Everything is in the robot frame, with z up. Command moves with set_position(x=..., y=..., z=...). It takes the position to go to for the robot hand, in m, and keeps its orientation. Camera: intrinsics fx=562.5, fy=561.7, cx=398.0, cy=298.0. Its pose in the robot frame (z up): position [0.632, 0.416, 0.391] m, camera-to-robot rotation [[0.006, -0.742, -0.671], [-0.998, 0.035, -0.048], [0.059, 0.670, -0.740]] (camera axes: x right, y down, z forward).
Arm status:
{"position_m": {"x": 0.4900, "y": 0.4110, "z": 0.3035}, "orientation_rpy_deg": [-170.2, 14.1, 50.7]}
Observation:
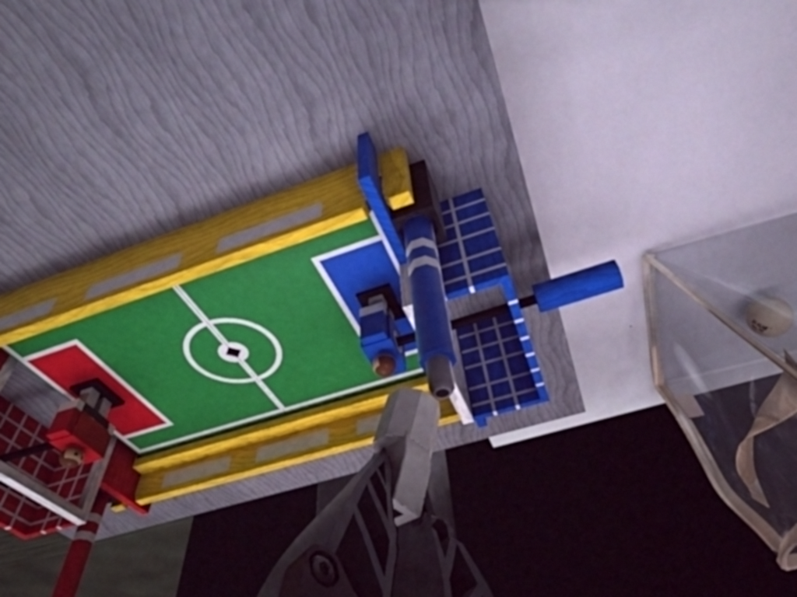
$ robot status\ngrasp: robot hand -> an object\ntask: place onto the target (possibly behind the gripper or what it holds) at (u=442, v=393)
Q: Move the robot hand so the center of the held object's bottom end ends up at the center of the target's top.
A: set_position(x=0.4881, y=0.4015, z=0.2979)

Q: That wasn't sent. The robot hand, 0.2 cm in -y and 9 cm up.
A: set_position(x=0.4900, y=0.4090, z=0.3935)
